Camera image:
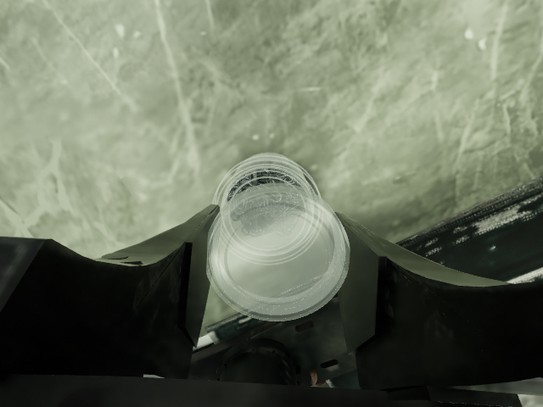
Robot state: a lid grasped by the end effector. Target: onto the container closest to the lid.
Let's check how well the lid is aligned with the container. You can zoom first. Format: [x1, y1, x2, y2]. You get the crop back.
[170, 80, 390, 300]
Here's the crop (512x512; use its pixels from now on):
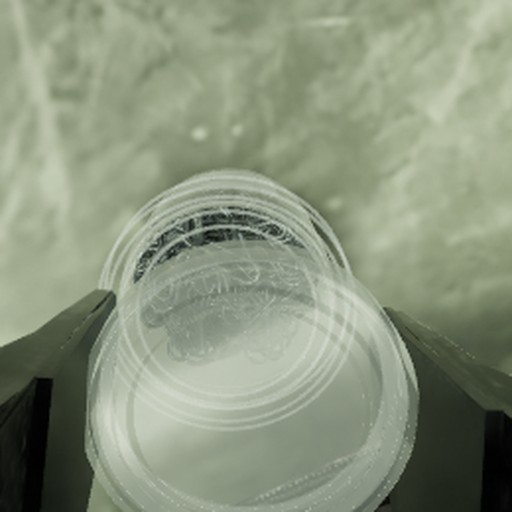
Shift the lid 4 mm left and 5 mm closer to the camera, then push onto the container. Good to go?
Yes. It's already straight, so go ahead.
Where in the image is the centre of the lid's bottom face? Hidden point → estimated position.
(247, 390)
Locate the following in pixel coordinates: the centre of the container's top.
(226, 315)
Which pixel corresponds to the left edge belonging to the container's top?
(118, 315)
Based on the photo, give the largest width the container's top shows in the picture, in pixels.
215 px
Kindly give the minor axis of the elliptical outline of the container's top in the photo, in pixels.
200 px
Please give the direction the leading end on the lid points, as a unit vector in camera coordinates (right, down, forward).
[0.00, -0.30, 0.95]
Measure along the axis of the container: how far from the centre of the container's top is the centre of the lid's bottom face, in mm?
28 mm
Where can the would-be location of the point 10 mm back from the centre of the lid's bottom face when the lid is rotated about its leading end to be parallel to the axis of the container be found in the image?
(248, 415)
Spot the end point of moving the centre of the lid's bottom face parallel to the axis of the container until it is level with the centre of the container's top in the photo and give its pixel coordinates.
(245, 335)
